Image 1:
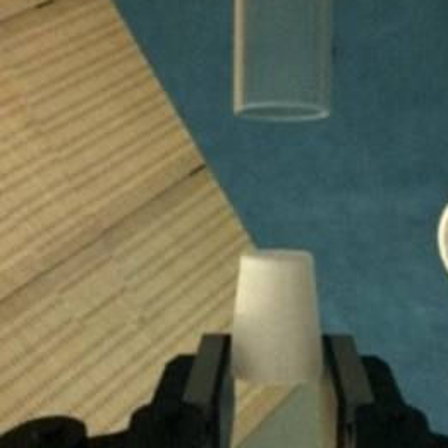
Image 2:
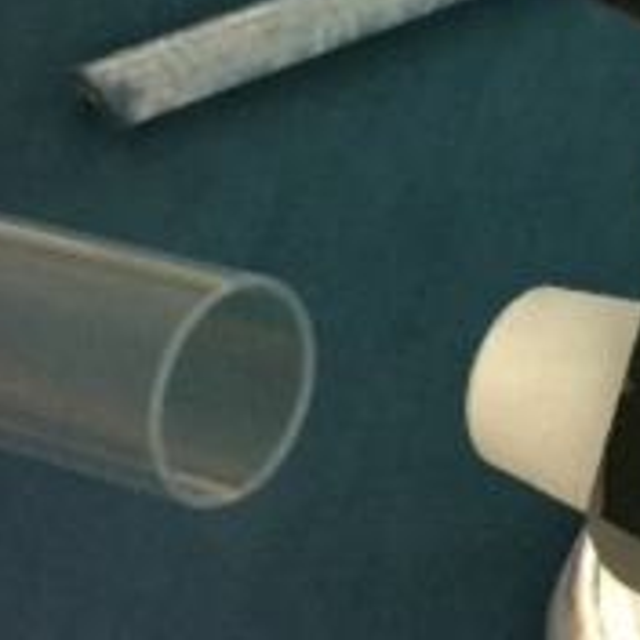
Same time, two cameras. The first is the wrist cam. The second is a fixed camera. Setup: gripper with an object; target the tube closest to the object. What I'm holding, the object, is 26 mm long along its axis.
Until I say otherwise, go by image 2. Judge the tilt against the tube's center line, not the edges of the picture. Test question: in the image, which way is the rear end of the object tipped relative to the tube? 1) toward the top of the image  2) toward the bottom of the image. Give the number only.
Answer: 2
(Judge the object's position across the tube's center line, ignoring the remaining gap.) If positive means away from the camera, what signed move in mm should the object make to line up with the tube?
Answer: +3 mm
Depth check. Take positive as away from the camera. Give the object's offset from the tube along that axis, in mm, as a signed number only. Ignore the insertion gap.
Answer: -3
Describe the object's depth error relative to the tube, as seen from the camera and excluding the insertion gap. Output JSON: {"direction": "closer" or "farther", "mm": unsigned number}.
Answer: {"direction": "closer", "mm": 3}
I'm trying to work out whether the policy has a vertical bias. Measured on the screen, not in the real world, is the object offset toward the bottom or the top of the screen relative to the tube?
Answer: Top
